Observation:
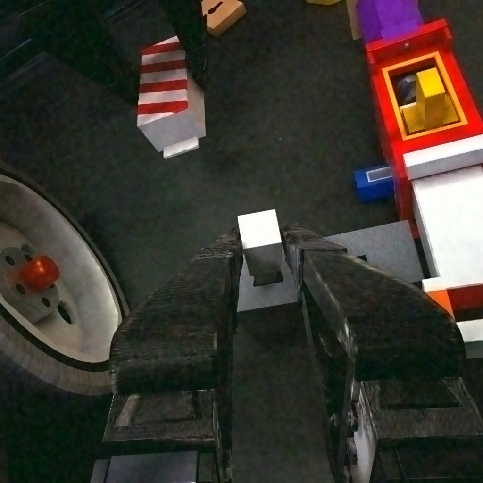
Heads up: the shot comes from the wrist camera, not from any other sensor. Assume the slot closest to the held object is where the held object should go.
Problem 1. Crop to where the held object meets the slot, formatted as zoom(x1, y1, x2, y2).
zoom(190, 220, 300, 330)
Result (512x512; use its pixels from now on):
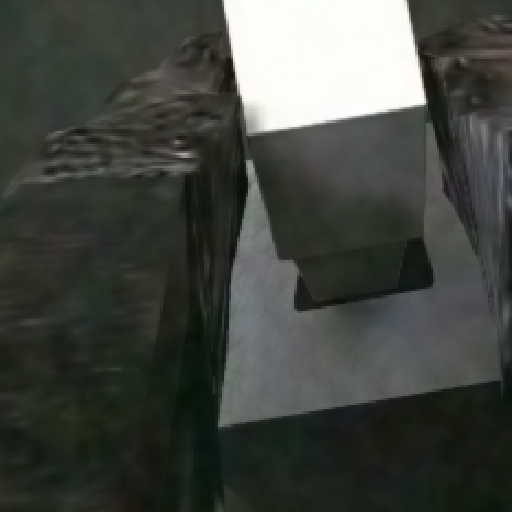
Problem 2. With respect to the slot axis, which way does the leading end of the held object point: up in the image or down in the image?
Up
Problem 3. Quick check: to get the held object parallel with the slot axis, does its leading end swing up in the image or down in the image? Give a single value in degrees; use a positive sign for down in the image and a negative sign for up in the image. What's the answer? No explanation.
11
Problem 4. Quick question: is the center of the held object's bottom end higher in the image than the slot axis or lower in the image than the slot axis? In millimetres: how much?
Lower, 2.6 mm
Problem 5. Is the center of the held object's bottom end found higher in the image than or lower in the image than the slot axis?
Lower
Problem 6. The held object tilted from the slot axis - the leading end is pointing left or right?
Left
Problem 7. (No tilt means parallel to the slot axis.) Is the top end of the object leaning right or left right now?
Right
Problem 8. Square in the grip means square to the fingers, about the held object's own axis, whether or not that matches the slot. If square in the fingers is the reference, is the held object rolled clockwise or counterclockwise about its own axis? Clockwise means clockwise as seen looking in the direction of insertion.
Counterclockwise
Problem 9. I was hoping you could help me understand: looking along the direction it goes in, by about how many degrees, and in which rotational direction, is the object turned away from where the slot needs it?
5° counterclockwise
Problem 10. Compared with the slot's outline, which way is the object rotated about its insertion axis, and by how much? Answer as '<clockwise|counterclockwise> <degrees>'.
counterclockwise 5
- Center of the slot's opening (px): (362, 270)
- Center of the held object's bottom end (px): (352, 276)
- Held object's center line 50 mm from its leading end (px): (331, 116)
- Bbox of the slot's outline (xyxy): [294, 231, 434, 311]
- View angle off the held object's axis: 15°
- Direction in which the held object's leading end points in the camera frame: [0.09, 0.33, 0.94]
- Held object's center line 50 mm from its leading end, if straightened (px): (159, 31)
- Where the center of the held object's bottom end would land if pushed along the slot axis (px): (364, 292)
